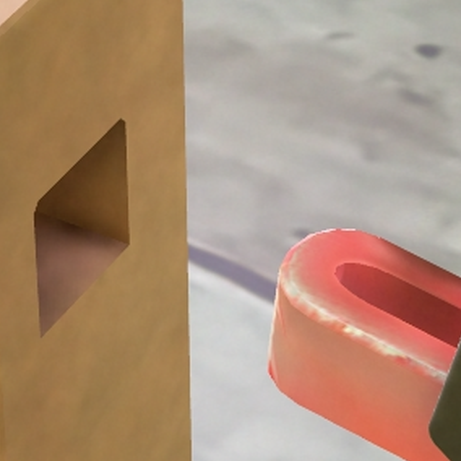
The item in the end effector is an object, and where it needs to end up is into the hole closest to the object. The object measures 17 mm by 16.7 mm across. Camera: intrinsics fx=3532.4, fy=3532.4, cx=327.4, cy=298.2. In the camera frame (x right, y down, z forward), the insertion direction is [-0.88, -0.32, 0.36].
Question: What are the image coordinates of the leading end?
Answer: [284, 290]
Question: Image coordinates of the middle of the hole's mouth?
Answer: [82, 226]
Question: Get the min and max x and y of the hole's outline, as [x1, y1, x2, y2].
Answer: [33, 113, 129, 338]
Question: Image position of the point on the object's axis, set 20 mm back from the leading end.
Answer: [422, 360]
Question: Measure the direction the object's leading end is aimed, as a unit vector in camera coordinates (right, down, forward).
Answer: [-0.85, -0.44, 0.28]
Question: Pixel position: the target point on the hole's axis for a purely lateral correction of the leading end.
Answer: [284, 299]
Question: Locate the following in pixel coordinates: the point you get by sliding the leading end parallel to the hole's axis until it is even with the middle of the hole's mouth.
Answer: [81, 216]
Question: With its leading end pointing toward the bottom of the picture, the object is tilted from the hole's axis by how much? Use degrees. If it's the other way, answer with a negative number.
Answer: -6.8
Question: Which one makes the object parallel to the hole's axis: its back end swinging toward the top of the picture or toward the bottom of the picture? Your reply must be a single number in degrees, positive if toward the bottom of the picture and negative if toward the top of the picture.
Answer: -6.8
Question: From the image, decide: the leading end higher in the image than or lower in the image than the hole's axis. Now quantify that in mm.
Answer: Higher, 1 mm
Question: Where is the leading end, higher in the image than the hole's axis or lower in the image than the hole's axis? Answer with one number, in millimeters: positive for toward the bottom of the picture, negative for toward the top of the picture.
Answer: -1
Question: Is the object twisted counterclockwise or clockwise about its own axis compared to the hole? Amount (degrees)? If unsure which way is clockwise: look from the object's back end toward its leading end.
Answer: Counterclockwise, 3.2 degrees
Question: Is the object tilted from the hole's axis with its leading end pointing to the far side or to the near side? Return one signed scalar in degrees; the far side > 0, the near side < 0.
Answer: -4.8
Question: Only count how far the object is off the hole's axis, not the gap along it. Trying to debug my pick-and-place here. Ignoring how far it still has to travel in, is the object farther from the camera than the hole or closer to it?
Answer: Closer
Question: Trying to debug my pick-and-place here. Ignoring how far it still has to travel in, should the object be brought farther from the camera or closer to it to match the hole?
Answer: Farther
